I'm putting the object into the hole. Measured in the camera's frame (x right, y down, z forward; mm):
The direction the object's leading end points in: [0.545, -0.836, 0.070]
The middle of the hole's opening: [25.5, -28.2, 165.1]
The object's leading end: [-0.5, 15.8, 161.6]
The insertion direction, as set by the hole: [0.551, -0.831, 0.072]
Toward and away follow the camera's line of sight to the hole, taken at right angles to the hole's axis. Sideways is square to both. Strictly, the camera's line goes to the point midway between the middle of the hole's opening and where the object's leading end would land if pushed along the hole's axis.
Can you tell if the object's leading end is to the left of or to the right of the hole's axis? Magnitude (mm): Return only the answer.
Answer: 2.7 mm right
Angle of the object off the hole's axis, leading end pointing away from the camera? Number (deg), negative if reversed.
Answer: -0.2
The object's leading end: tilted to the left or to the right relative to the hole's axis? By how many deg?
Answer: 0.4° left
